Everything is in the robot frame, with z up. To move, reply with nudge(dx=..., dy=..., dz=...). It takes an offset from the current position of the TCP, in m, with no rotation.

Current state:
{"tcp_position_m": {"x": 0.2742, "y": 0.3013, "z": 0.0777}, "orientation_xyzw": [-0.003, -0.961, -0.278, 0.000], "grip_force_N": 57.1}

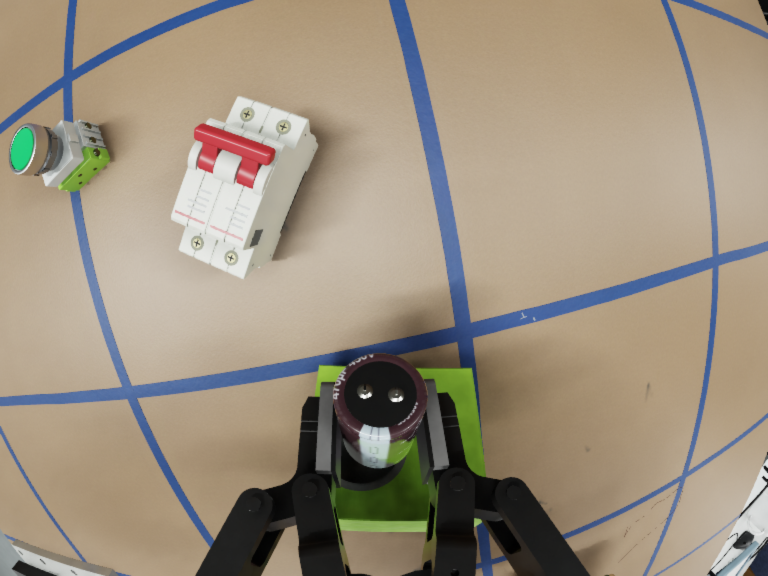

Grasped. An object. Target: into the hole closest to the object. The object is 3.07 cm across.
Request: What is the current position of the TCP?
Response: {"x": 0.2742, "y": 0.3013, "z": 0.0777}
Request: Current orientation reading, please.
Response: [-0.003, -0.961, -0.278, 0.000]
